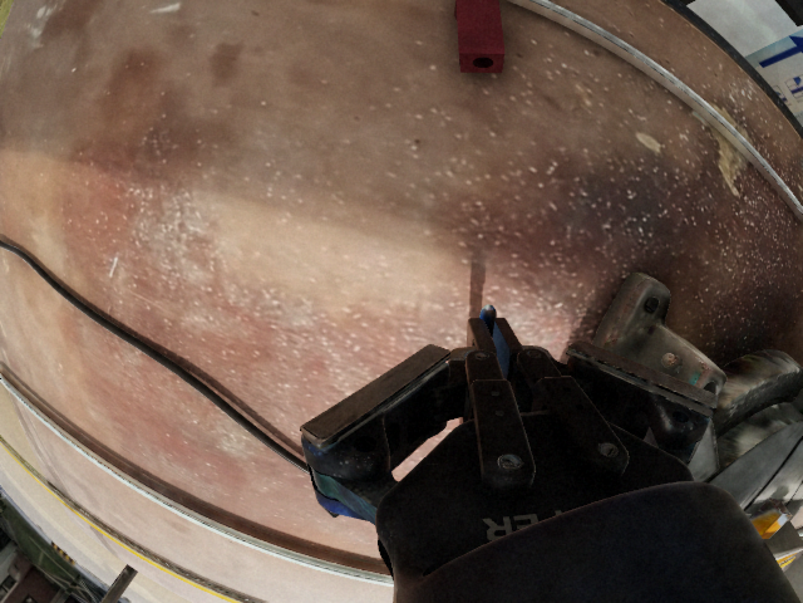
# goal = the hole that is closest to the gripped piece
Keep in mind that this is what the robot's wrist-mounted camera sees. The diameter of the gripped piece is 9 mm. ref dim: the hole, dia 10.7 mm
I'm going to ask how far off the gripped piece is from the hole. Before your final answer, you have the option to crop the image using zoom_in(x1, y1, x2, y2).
zoom_in(240, 0, 640, 400)
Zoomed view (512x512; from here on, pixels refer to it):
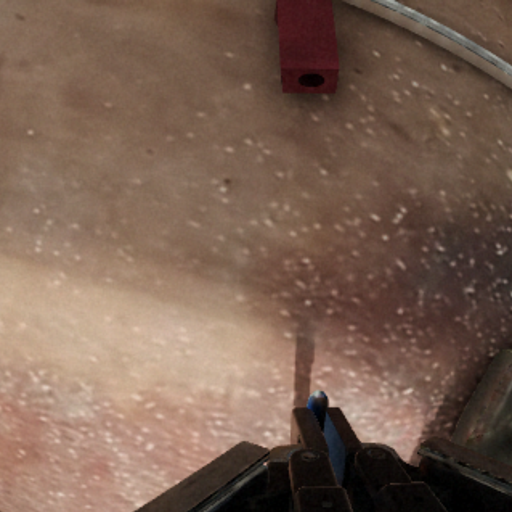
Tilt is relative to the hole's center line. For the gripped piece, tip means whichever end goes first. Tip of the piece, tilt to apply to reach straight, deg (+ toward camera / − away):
-28°
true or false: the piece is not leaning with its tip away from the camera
true
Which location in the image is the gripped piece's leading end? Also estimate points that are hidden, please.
(319, 393)
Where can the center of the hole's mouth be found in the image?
(311, 80)
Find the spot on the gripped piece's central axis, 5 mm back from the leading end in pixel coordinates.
(317, 405)
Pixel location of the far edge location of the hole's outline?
(311, 87)
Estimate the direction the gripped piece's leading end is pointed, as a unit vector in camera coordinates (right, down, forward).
[-0.03, -0.83, -0.56]
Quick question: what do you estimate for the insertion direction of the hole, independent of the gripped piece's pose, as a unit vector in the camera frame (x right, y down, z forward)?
[0.02, -1.00, -0.09]
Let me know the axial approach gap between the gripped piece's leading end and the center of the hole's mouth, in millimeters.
125 mm
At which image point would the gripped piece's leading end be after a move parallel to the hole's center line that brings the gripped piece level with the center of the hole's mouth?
(316, 80)
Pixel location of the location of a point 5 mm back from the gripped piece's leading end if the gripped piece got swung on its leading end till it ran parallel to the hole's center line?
(318, 407)
